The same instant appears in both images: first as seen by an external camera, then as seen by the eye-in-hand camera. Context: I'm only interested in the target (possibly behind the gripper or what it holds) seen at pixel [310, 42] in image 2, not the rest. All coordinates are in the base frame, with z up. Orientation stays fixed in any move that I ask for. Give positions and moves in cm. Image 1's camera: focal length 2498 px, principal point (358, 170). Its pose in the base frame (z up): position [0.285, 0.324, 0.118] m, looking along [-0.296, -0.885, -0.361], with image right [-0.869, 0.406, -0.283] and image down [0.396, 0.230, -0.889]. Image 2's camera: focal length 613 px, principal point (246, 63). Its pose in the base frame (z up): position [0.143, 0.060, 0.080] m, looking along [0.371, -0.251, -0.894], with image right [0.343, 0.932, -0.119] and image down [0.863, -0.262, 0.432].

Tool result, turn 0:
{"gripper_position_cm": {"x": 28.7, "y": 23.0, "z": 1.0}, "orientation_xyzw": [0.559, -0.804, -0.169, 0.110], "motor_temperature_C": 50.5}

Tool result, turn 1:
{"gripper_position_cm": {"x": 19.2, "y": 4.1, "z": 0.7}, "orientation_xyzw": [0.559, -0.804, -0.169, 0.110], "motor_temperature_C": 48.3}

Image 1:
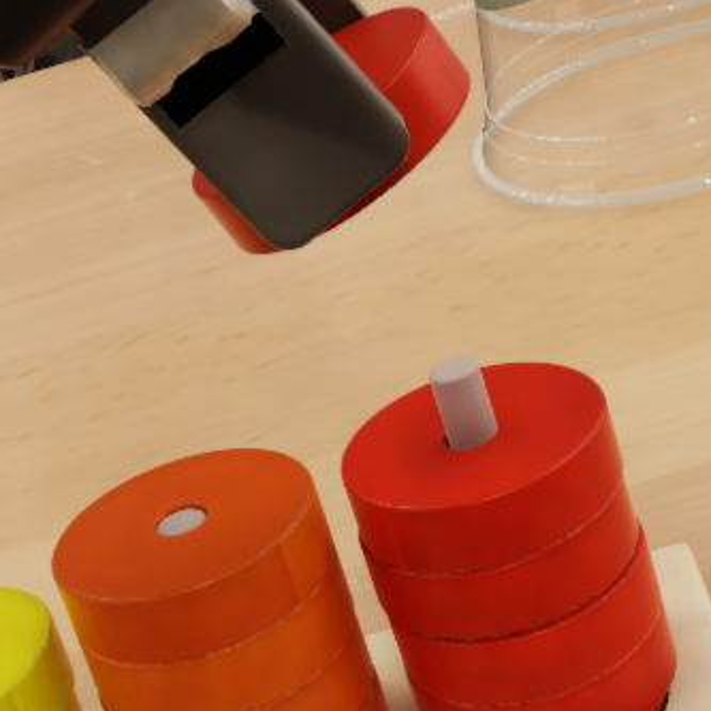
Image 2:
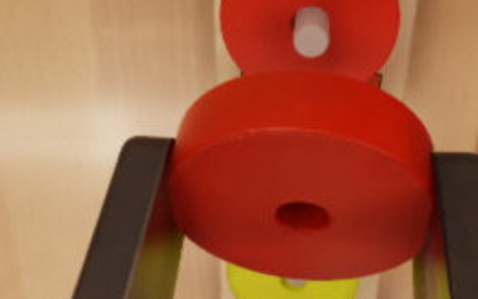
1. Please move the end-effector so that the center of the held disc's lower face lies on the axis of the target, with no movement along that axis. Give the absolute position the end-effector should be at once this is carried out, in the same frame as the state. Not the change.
{"x": 18.8, "y": 4.3, "z": 0.7}
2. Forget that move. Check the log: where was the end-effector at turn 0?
{"x": 28.7, "y": 23.0, "z": 1.0}
